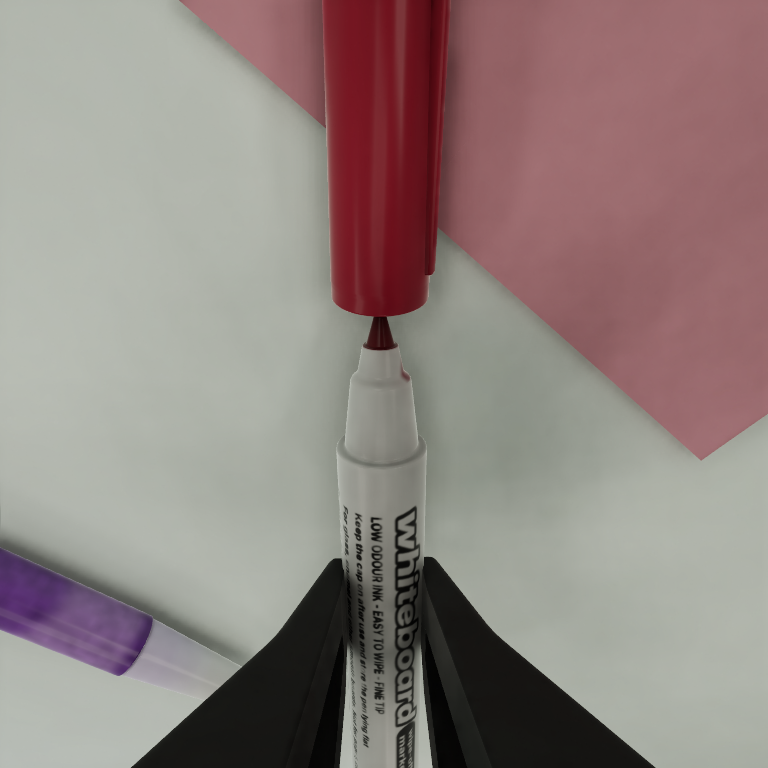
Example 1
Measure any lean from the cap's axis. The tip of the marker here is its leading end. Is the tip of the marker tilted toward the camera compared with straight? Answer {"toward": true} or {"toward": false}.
{"toward": false}

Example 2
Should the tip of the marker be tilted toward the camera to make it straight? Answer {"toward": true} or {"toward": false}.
{"toward": true}

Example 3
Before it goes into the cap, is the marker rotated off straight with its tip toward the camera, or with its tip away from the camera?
It's rotated with its tip away from the camera.
